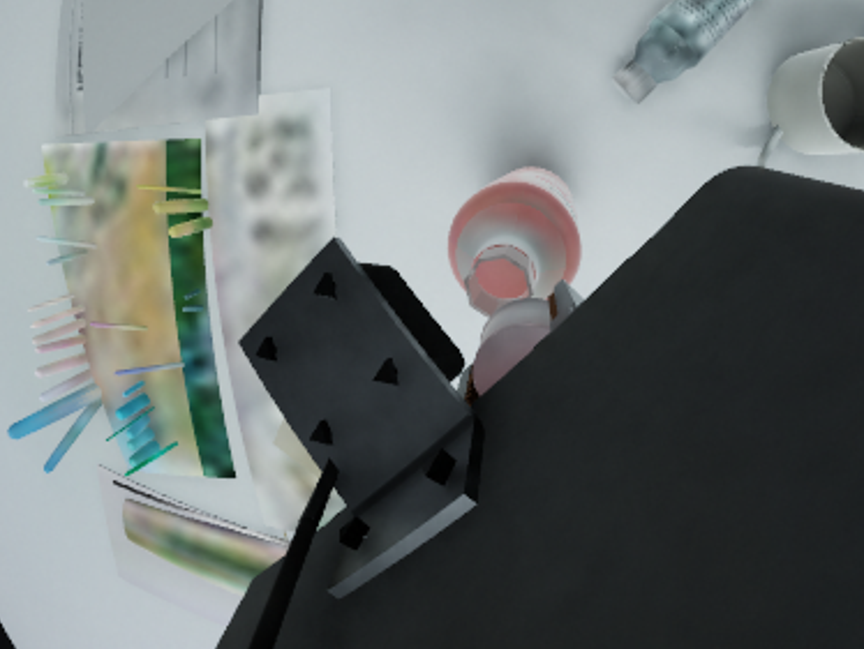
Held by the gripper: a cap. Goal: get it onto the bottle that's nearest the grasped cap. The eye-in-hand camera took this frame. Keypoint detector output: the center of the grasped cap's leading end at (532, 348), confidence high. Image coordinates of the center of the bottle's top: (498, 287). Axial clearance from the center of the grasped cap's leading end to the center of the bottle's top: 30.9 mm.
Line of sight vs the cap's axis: 20°
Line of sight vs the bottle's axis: 15°
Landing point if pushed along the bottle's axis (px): (536, 318)
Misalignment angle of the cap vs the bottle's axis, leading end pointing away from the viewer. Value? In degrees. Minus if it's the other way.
1
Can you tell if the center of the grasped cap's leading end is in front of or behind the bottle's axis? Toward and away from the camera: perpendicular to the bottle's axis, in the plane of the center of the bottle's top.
Behind
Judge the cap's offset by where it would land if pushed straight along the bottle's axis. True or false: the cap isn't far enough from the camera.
False
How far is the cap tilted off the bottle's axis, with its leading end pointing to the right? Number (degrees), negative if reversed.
0
